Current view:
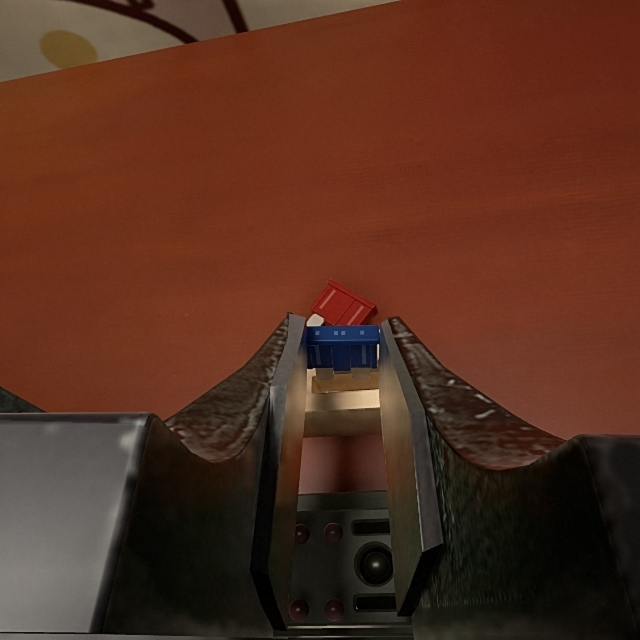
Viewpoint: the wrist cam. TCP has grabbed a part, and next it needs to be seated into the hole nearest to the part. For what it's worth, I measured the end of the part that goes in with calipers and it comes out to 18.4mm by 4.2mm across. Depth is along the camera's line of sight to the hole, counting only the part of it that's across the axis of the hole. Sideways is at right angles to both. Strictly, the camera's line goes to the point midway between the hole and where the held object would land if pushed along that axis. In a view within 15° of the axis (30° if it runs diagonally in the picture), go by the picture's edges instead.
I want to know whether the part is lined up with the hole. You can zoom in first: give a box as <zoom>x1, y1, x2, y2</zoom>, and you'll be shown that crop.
<zoom>300, 300, 440, 440</zoom>
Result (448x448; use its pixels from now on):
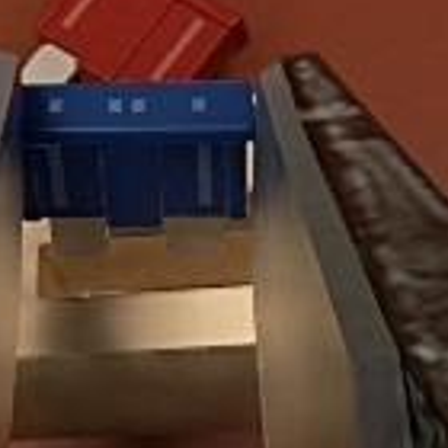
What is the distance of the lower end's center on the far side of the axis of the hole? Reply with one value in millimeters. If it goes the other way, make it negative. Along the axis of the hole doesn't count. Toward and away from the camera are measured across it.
+0.2
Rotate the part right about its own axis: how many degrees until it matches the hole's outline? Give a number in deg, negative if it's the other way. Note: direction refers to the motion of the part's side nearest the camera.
-0.4
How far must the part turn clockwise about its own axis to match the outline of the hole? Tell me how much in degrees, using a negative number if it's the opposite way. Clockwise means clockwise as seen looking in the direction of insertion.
+0.4
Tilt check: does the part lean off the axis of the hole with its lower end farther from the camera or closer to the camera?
closer
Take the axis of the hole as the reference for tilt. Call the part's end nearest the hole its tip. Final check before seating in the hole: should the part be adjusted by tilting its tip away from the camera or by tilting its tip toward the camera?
It should be adjusted by tilting its tip 8.4° away from the camera.
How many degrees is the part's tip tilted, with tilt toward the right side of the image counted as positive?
-11.5°
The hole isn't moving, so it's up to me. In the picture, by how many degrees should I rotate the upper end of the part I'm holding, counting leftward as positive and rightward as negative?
11.5°
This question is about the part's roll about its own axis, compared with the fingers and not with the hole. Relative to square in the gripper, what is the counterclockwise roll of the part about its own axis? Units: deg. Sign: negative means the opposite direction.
-1.2
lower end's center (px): [138, 253]
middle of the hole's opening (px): [147, 264]
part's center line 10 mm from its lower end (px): [133, 181]
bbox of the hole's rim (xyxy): [36, 228, 262, 299]
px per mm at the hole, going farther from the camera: 10.7
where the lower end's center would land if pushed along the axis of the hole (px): [143, 264]
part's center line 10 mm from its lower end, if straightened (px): [116, 205]
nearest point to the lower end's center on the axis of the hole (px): [143, 253]
